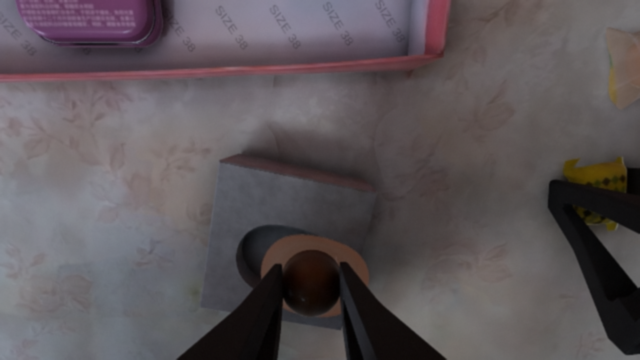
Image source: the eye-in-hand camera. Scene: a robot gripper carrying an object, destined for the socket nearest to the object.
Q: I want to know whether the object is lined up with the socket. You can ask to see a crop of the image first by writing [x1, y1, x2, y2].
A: [160, 60, 460, 360]
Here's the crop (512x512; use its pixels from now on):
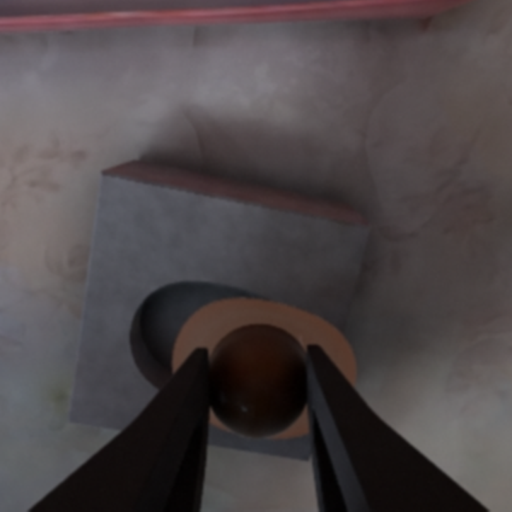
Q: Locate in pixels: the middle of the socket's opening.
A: (217, 344)
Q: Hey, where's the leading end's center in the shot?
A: (265, 366)
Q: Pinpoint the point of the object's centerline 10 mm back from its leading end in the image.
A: (265, 386)
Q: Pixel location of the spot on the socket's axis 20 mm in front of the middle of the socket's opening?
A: (208, 387)
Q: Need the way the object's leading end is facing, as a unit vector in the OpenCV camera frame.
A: [-0.02, -0.13, 0.99]
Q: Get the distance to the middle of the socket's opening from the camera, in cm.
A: 13.1 cm
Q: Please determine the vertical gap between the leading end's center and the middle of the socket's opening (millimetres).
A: 10.4
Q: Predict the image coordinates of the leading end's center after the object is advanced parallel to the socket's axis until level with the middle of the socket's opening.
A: (264, 345)
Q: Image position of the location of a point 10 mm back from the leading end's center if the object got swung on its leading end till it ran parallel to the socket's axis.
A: (265, 389)
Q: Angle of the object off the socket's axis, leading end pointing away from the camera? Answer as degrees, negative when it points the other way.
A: 4.5
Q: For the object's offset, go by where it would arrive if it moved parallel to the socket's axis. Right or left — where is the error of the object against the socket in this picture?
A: Right
